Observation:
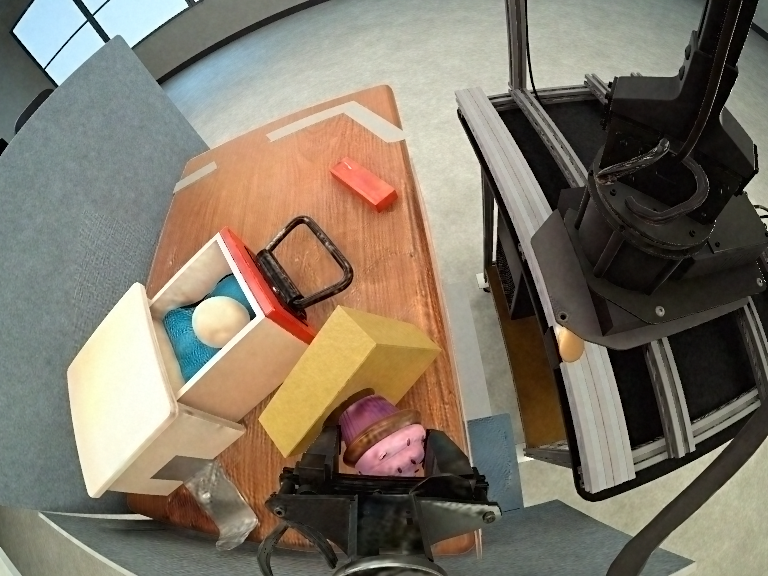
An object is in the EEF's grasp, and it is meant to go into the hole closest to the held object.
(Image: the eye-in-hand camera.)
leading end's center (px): (360, 409)
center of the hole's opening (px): (349, 411)
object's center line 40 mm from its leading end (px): (397, 463)
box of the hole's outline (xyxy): [321, 387, 374, 433]
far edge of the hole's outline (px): (355, 418)
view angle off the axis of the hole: 72°
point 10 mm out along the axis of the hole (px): (359, 423)
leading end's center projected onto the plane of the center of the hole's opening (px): (357, 406)
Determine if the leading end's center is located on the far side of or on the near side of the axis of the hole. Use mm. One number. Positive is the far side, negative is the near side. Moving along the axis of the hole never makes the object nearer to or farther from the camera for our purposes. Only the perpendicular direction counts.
3.9
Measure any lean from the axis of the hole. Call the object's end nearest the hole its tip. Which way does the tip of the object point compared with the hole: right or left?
Right
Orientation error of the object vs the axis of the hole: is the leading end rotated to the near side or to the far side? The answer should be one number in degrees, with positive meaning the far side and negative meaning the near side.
3
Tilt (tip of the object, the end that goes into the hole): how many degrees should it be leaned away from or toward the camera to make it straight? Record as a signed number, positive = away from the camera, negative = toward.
-3°
